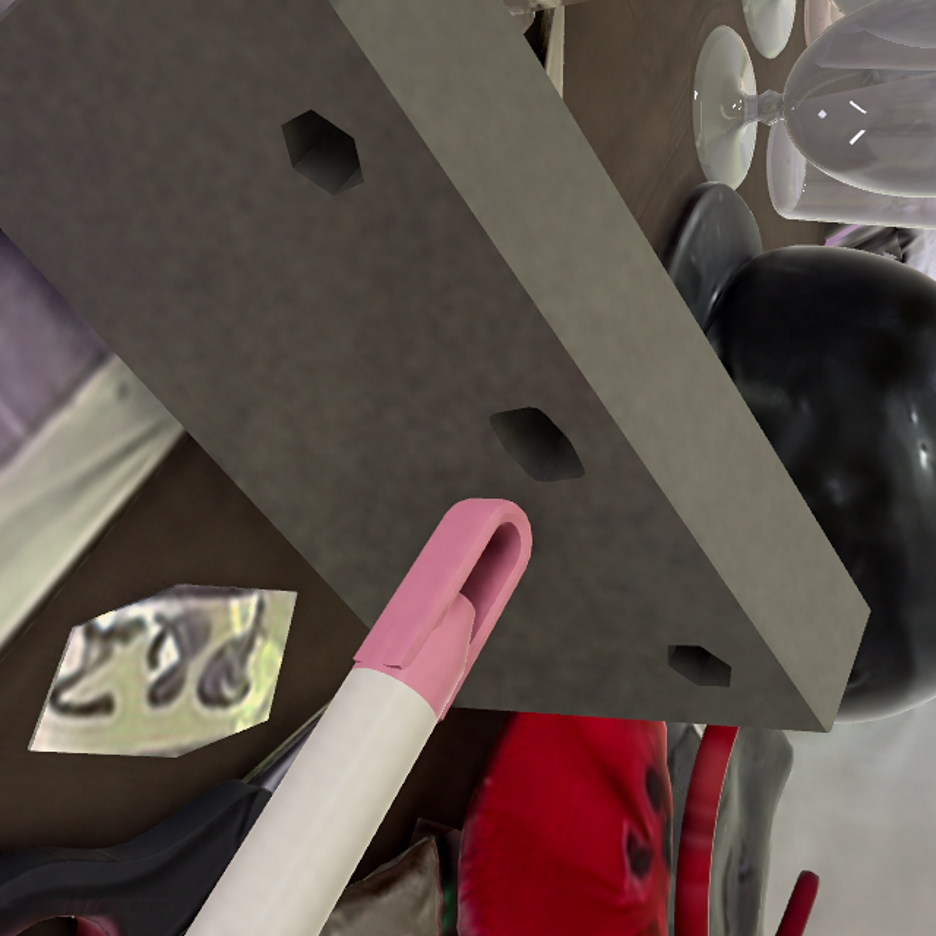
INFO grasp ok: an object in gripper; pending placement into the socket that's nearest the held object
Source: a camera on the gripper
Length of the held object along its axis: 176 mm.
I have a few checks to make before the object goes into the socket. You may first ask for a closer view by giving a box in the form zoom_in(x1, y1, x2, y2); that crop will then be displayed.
zoom_in(260, 340, 730, 810)
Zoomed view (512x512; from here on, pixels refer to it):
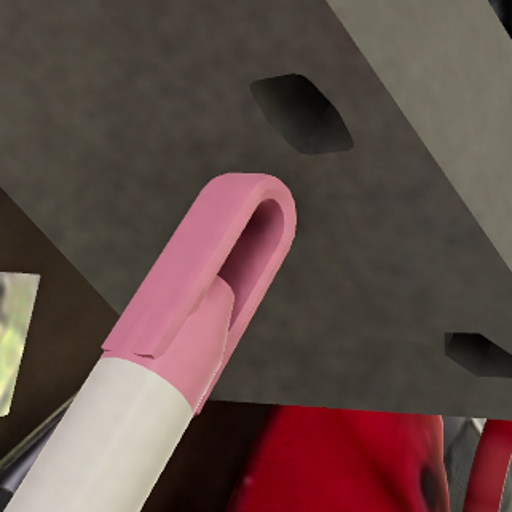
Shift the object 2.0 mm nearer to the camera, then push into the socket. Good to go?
Not yet. That move goes the wrong way. Shift the object 2.0 mm further from the camera. Then push it straight in.
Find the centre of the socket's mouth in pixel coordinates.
(301, 115)
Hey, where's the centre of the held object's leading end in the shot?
(265, 185)
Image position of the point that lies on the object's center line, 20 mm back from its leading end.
(195, 304)
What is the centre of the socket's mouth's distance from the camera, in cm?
17.2 cm
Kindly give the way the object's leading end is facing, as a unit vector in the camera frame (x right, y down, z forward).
[0.45, -0.71, 0.54]
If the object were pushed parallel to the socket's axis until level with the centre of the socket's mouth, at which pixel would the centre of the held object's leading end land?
(310, 111)
